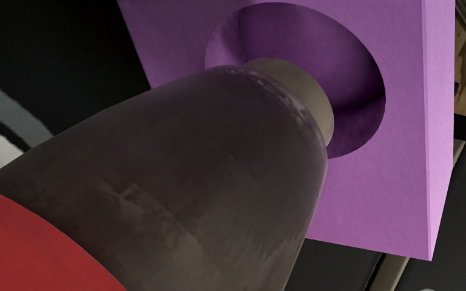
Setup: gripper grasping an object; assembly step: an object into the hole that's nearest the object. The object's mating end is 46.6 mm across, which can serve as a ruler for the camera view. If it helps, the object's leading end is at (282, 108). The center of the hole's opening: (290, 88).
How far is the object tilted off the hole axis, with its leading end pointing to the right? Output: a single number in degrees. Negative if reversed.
+10
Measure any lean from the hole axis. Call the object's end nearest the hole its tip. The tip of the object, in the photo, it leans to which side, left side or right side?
right
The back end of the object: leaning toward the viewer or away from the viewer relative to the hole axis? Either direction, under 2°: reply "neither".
neither
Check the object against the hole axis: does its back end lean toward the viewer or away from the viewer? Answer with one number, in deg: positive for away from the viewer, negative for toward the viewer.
-1
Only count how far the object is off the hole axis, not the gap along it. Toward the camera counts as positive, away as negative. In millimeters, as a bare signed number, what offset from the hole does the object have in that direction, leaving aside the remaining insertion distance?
-3
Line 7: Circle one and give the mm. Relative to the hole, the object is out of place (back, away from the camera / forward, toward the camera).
Back, away from the camera, 3 mm
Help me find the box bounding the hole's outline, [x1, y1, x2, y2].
[205, 2, 385, 159]
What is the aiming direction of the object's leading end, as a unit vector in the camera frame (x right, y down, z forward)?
[0.54, -0.54, 0.65]
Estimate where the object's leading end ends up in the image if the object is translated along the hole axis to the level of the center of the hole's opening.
(288, 97)
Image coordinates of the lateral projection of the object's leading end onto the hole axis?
(283, 99)
